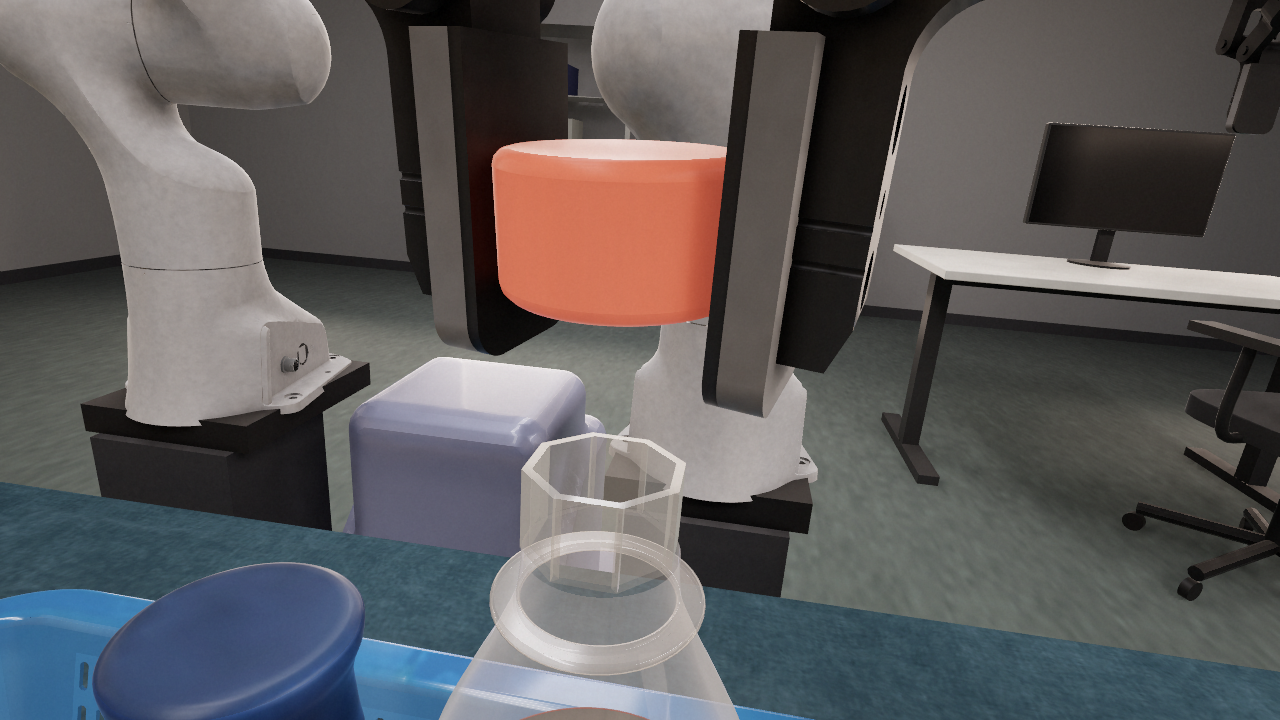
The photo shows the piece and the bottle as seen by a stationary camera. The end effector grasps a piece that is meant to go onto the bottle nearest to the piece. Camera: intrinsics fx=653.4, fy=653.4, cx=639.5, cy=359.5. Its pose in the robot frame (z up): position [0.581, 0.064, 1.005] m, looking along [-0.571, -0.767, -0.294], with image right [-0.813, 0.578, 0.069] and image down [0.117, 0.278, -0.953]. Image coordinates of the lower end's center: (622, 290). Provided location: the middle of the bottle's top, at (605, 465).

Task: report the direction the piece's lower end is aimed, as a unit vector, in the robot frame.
[-0.09, -0.05, -0.99]
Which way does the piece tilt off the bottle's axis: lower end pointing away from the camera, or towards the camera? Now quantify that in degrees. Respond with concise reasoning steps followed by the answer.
Lower end at (622, 290)
10 mm back along its center line: (623, 207)
If it were straight, that would be at (627, 206)
The difference has a component of 0.6 px towards the camera
At about 0.62 px/mm, that's 0.6 / 0.62 = 1.0 mm
Its top leans asin(1.0 / 10) = 6° that way, so its lower end points away from the camera
Answer: Away, 6 degrees
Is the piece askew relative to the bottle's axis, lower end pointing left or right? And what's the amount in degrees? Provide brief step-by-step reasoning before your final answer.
Lower end at (622, 290)
10 mm back along its center line: (623, 207)
If it were straight, that would be at (627, 206)
The difference has a component of 4.0 px left
At about 8.55 px/mm, that's 4.0 / 8.55 = 0.5 mm
Its top leans asin(0.5 / 10) = 3° that way, so its lower end points right
Answer: Right, 3 degrees
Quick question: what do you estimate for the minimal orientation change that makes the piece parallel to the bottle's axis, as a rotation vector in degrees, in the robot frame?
[3, -5, 0]
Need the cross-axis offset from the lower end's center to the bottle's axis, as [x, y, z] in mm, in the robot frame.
[-3.4, -6.3, 0.0]
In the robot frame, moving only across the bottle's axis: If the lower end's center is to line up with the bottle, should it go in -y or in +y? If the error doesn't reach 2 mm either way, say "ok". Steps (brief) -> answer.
Move right ≈ -0.8 mm, along [-0.83, 0.56, 0.00]
Move away from the camera ≈ 7.2 mm, along [-0.56, -0.83, 0.00]
y: -0.8 × 0.56 + 7.2 × -0.83 = -6.4 mm
Answer: -y
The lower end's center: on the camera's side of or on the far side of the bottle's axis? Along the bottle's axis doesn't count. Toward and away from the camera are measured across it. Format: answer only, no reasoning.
Camera's side
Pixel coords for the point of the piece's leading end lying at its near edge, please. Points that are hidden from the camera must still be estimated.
(621, 331)
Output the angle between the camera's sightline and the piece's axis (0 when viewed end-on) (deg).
73 degrees
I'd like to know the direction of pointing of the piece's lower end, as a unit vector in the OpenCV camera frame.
[-0.02, 0.92, 0.39]
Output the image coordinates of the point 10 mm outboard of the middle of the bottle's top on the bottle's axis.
(609, 401)
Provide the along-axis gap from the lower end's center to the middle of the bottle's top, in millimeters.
27.3 mm
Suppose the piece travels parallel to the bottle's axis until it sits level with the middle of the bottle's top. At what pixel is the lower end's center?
(609, 490)
